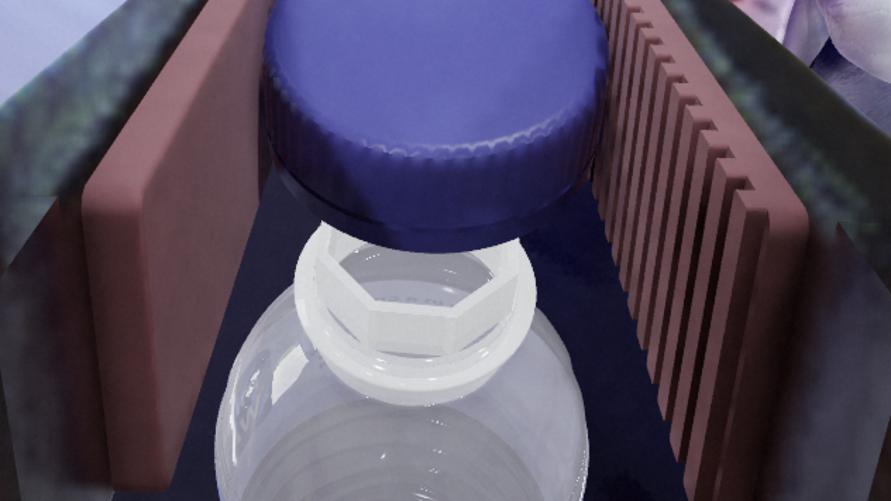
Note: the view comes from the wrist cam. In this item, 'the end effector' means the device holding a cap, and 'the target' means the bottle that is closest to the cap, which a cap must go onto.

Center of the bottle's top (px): (419, 232)
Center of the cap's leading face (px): (431, 125)
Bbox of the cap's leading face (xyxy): [267, 19, 595, 254]
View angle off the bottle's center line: 39 deg
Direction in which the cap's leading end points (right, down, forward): [-0.02, 0.66, 0.75]
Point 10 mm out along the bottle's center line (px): (424, 177)
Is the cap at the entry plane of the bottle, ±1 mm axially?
No
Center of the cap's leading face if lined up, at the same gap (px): (435, 54)
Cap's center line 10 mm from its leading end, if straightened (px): (438, 45)
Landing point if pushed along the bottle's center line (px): (416, 300)
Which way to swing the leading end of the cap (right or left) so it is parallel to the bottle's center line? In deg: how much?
Left, 1 deg
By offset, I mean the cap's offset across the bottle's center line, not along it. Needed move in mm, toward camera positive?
-10.2 mm
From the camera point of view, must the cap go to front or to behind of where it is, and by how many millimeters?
To behind, 10.2 mm
